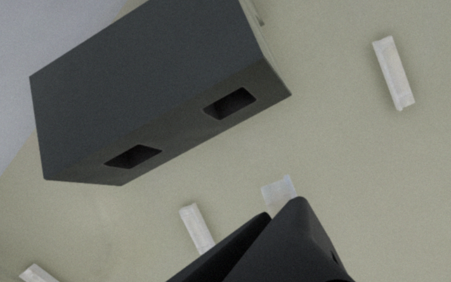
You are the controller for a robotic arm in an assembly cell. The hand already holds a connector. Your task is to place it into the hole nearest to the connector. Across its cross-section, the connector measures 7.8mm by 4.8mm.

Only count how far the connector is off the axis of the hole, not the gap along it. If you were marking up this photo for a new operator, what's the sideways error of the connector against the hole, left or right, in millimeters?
Right, 3.3 mm
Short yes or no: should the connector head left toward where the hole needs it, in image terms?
Yes
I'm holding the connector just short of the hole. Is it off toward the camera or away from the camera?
It's off away from the camera.
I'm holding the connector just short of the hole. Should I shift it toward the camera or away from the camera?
I should shift it toward the camera.
